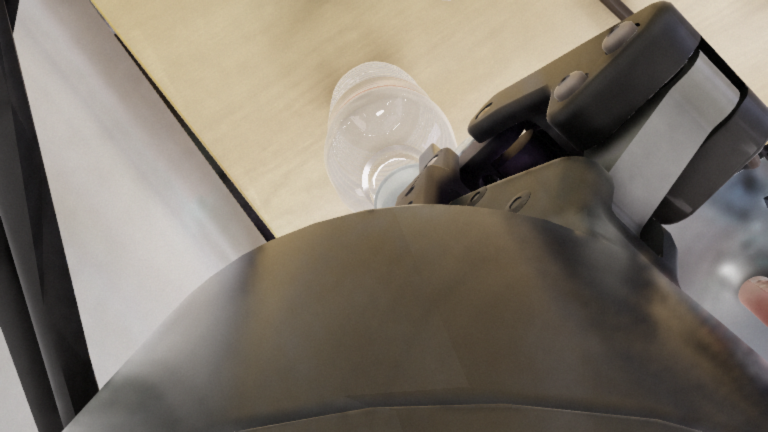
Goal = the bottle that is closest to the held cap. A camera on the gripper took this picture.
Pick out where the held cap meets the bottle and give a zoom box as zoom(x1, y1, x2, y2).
zoom(320, 110, 510, 300)
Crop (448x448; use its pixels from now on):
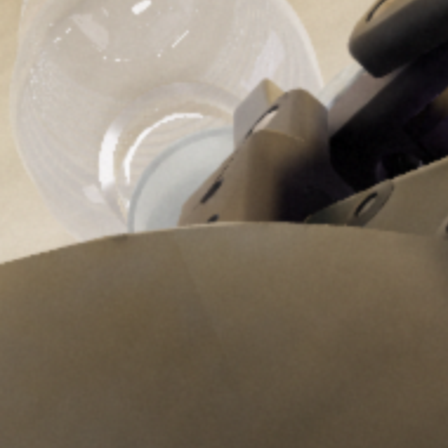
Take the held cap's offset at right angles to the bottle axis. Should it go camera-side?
No.
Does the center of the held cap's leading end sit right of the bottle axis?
Yes
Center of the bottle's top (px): [187, 172]
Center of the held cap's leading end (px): [224, 218]
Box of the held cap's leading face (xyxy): [127, 124, 321, 305]
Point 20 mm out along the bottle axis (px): [199, 212]
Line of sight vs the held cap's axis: 25°
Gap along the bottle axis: 34.9 mm
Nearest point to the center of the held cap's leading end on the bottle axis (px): [210, 246]
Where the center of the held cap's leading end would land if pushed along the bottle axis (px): [199, 148]
